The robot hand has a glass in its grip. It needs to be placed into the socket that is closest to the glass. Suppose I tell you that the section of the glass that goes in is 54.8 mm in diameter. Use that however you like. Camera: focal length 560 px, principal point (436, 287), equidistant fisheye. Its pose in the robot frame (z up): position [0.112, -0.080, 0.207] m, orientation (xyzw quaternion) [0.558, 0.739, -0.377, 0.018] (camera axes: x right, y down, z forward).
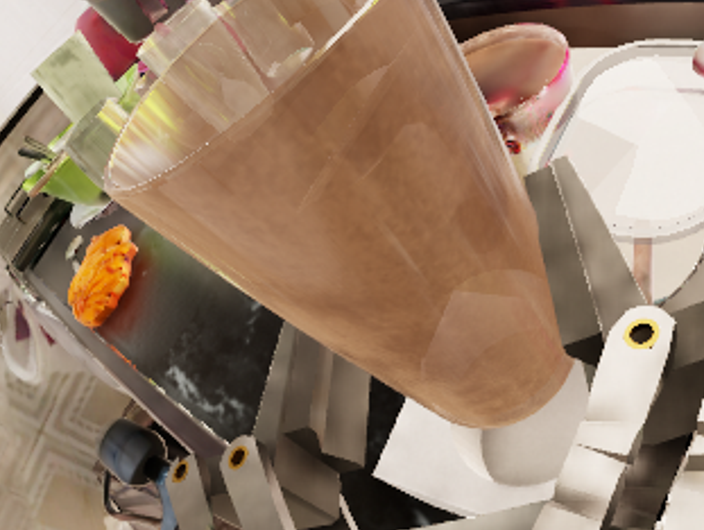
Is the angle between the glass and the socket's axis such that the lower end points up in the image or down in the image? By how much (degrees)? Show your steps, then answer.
Lower end at (497, 349)
50 mm back along its center line: (414, 252)
If it were straight, that would be at (417, 250)
The difference has a component of 1.4 px down in the image
At about 3.31 px/mm, that's 1.4 / 3.31 = 0.4 mm
Its tail end leans asin(0.4 / 50) = 0° that way
Answer: 0°
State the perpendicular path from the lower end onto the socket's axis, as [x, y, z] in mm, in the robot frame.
[5.8, 2.3, 0.0]
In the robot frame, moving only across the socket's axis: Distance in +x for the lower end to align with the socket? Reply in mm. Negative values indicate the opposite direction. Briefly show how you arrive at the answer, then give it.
Move right ≈ -0.4 mm, along [-0.42, 0.91, 0.00]
Move down in the image ≈ 6.2 mm, along [0.91, 0.42, 0.00]
x: -0.4 × -0.42 + 6.2 × 0.91 = 5.8 mm
Answer: 5.8
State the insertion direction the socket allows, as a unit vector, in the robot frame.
[0.00, 0.00, -1.00]
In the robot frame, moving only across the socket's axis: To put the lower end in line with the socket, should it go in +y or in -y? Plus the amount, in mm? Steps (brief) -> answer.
Move right ≈ -0.4 mm, along [-0.42, 0.91, 0.00]
Move down in the image ≈ 6.2 mm, along [0.91, 0.42, 0.00]
y: -0.4 × 0.91 + 6.2 × 0.42 = 2.2 mm
Answer: 2.2 mm +y
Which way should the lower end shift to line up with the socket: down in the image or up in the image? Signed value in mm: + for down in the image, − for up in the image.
6.2
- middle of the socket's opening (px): (527, 403)
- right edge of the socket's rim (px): (610, 384)
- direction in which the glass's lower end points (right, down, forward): [0.46, 0.53, 0.72]
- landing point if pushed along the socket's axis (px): (527, 386)
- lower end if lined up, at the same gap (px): (497, 368)
